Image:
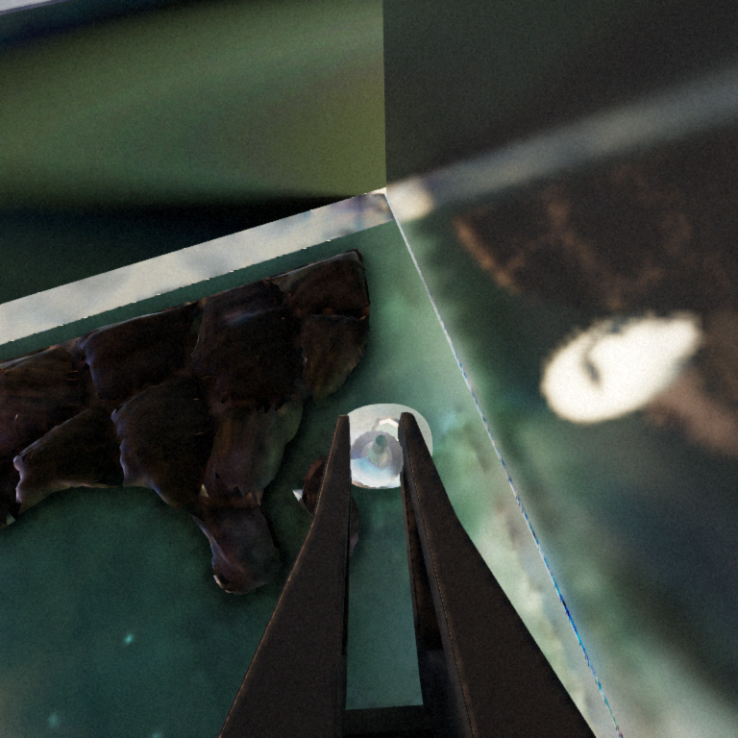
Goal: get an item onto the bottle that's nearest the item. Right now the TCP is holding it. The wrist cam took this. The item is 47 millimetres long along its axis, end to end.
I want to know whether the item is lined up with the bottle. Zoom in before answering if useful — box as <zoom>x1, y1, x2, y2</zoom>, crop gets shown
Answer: <zoom>310, 380, 470, 540</zoom>
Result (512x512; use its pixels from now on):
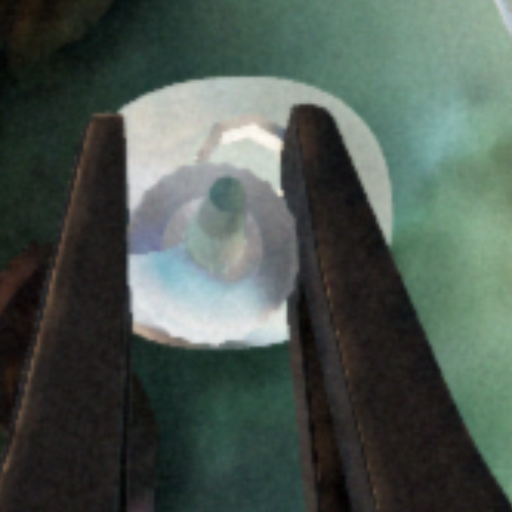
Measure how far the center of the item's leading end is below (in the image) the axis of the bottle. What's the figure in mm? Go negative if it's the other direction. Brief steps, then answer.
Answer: Lower end at x=209, y=258, bottle at x=248, y=164
Gap along the axis ≈ 18.8 mm
Pushed straight on, it lands at x=204, y=273
Its miss has a component of 108.4 px toward the bottom of the picture
Scale that way ≈ 8.85 px/mm
Offset = 108.4 / 8.85 = 12.2 mm
So: 12.2
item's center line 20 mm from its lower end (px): x=214, y=237
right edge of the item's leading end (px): x=292, y=258
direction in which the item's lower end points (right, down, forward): [-0.01, 0.32, 0.95]
